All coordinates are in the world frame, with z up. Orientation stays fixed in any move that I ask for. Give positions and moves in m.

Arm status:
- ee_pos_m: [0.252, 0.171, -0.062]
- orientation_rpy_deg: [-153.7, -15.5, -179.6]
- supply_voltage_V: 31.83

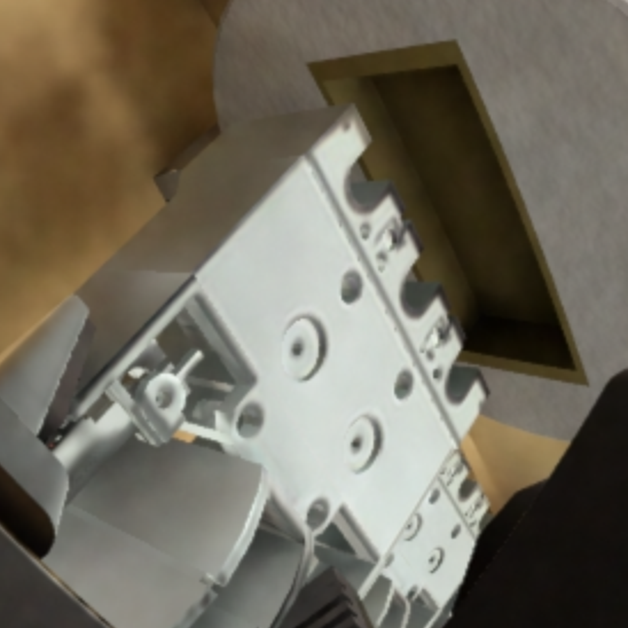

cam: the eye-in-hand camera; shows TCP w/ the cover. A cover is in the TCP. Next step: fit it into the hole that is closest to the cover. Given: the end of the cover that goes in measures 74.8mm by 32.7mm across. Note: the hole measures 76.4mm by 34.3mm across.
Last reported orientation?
[-153.7, -15.5, -179.6]
